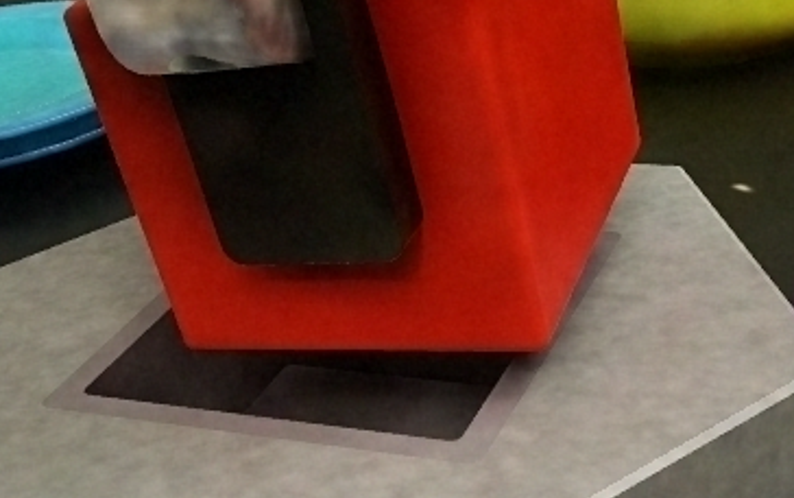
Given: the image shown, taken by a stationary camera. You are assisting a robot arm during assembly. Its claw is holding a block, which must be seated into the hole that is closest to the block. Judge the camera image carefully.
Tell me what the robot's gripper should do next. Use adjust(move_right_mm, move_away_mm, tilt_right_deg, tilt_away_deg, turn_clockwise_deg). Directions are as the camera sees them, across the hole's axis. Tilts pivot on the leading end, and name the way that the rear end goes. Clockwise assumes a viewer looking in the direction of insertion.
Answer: adjust(-10.5, -5.5, 7, 4, 1)
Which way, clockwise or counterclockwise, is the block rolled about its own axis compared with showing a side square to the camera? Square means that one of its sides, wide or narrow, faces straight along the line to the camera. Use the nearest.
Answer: Clockwise
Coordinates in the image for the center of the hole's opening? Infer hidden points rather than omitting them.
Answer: [346, 314]
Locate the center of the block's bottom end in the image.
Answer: [422, 245]
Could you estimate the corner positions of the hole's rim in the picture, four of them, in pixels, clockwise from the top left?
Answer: [79, 393], [262, 220], [589, 242], [458, 442]
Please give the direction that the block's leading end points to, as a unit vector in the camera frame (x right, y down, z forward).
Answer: [0.25, 0.80, 0.54]
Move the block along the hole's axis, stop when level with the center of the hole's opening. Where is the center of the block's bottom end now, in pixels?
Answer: [426, 284]
